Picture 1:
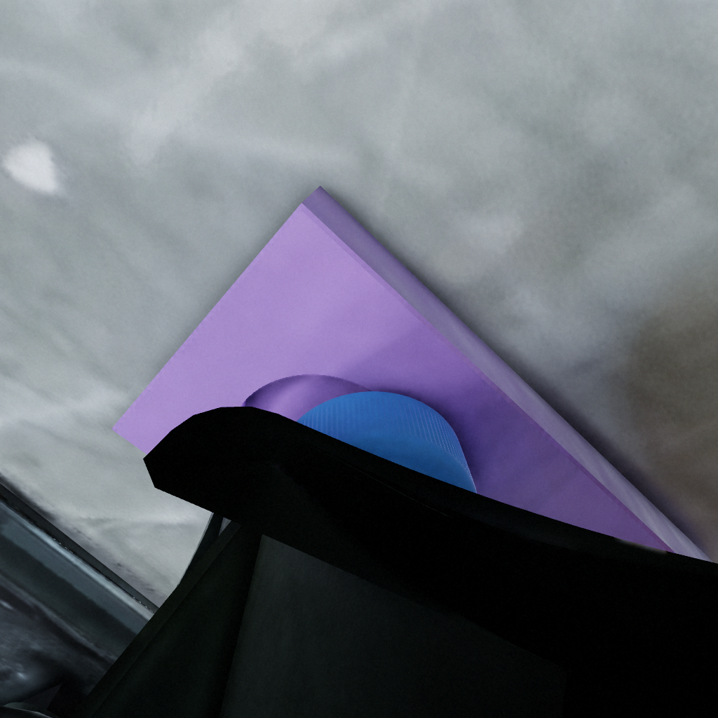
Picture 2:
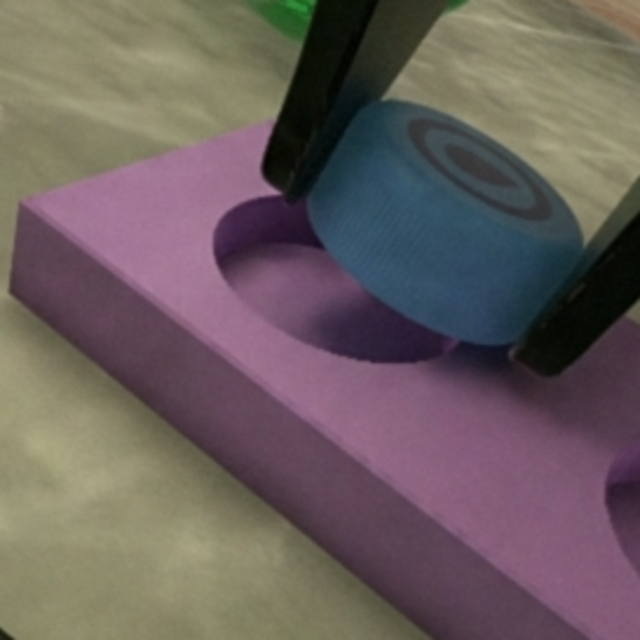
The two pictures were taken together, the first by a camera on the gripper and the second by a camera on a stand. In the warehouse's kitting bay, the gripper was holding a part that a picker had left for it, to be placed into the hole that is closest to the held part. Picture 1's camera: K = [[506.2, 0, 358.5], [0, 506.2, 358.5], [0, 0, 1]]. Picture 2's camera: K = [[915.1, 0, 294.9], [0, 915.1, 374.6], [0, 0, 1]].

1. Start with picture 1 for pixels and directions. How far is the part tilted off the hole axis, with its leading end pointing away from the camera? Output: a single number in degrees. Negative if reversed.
3.4

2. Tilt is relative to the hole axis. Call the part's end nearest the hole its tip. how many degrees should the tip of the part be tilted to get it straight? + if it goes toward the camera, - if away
+3.4°

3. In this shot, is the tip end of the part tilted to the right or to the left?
It's tilted to the left.

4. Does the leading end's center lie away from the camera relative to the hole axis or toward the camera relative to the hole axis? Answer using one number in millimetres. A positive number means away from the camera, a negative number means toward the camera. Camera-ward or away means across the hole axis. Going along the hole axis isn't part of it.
-2.3
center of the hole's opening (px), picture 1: (321, 456)
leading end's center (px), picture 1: (369, 472)
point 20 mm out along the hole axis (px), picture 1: (297, 541)
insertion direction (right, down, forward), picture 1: [0.12, -0.47, 0.87]
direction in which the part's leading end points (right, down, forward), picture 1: [-0.05, -0.45, 0.89]
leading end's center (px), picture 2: (419, 257)
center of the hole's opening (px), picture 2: (343, 271)
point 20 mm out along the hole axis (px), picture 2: (399, 135)
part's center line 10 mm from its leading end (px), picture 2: (462, 195)
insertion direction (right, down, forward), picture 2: [-0.29, 0.72, 0.63]
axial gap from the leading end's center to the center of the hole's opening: 4.1 mm
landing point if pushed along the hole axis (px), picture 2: (408, 281)
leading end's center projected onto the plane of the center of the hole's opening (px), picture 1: (371, 457)

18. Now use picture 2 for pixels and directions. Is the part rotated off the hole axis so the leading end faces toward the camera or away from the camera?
toward

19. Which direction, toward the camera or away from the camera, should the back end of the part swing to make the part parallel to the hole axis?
toward
